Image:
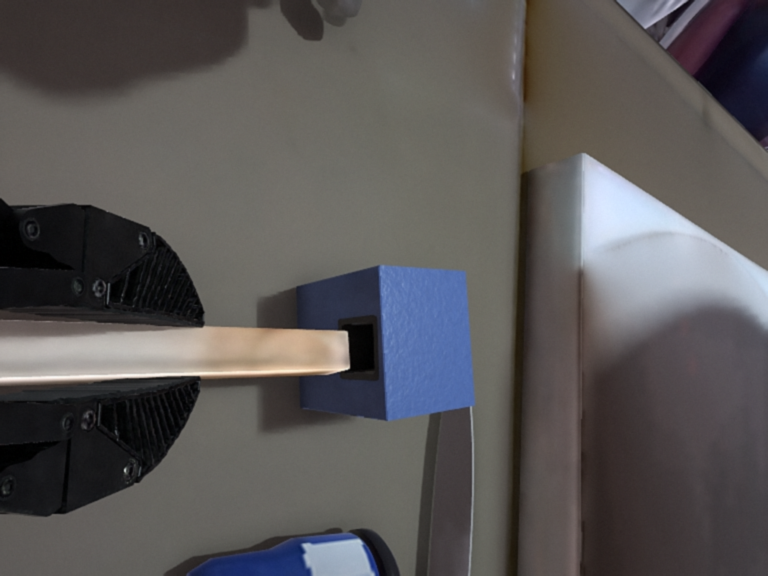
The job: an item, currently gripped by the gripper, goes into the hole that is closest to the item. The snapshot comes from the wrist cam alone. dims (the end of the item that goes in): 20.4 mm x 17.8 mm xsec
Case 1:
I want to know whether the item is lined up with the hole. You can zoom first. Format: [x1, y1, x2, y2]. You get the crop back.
[180, 230, 410, 460]
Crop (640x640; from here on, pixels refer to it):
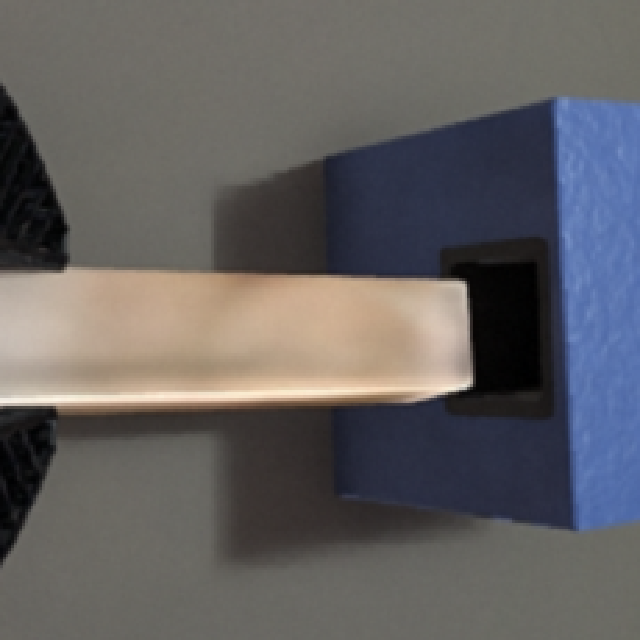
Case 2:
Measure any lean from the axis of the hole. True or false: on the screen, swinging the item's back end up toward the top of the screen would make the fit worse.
True
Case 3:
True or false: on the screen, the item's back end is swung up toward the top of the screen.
True
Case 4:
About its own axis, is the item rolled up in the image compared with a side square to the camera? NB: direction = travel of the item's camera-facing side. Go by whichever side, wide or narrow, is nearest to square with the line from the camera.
yes
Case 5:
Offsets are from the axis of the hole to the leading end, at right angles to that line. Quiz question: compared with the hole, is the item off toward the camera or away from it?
Away from it
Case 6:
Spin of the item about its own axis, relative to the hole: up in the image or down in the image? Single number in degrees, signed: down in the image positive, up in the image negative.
-9
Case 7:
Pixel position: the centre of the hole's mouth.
(494, 329)
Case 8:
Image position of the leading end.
(441, 342)
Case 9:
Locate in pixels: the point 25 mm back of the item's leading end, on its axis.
(306, 342)
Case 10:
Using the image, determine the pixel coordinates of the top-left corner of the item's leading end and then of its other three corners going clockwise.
(407, 302), (469, 279), (478, 386), (414, 403)
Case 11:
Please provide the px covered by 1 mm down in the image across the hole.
6.0
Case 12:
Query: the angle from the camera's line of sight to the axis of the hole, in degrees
55°
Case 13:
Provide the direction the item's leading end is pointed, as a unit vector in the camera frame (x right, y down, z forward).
[0.79, 0.08, 0.61]
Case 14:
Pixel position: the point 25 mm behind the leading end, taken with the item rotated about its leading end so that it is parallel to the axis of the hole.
(306, 351)
